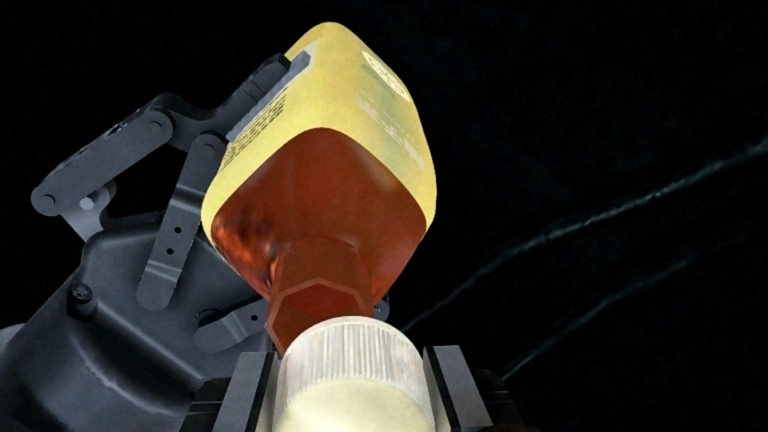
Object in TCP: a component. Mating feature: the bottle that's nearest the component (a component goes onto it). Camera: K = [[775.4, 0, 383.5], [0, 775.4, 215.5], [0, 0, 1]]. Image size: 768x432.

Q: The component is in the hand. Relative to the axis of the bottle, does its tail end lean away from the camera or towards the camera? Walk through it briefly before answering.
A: Leading end at (353, 382)
10 mm back along its center line: (353, 407)
If it were straight, that would be at (354, 412)
The difference has a component of 5.0 px towards the camera
At about 4.19 px/mm, that's 5.0 / 4.19 = 1.2 mm
Its tail end leans asin(1.2 / 10) = 7° that way, so its leading end points away from the camera
Answer: Towards

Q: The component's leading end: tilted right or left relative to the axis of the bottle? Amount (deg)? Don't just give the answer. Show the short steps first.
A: Leading end at (353, 382)
10 mm back along its center line: (353, 407)
If it were straight, that would be at (354, 412)
The difference has a component of 0.4 px left
At about 5.11 px/mm, that's 0.4 / 5.11 = 0.1 mm
Its tail end leans asin(0.1 / 10) = 1° that way, so its leading end points right
Answer: Right, 1°

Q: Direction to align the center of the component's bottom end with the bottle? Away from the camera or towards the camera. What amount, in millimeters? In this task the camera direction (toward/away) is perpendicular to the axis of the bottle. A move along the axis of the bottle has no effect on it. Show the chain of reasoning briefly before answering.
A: Leading end at (353, 382), bottle at (320, 325)
Gap along the axis ≈ 17.0 mm
Pushed straight on, it lands at (351, 338)
Its miss has a component of 12.5 px away from the camera
Scale that way ≈ 3.79 px/mm
Offset = 12.5 / 3.79 = 3.3 mm
Answer: Towards, 3.3 mm

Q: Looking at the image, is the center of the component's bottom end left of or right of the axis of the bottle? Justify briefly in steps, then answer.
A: Leading end at (353, 382), bottle at (320, 325)
Gap along the axis ≈ 17.0 mm
Pushed straight on, it lands at (351, 338)
Its miss has a component of 31.8 px right
Scale that way ≈ 4.42 px/mm
Offset = 31.8 / 4.42 = 7.2 mm
Answer: Right

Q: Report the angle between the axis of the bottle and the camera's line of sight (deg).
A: 31°

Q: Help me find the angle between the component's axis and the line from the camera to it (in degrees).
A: 28°

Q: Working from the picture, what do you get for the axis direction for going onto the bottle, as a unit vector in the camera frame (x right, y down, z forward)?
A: [-0.06, -0.39, 0.92]

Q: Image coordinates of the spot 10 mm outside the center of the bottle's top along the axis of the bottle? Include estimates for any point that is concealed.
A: (319, 350)

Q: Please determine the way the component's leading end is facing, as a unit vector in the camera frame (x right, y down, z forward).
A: [-0.05, -0.28, 0.96]
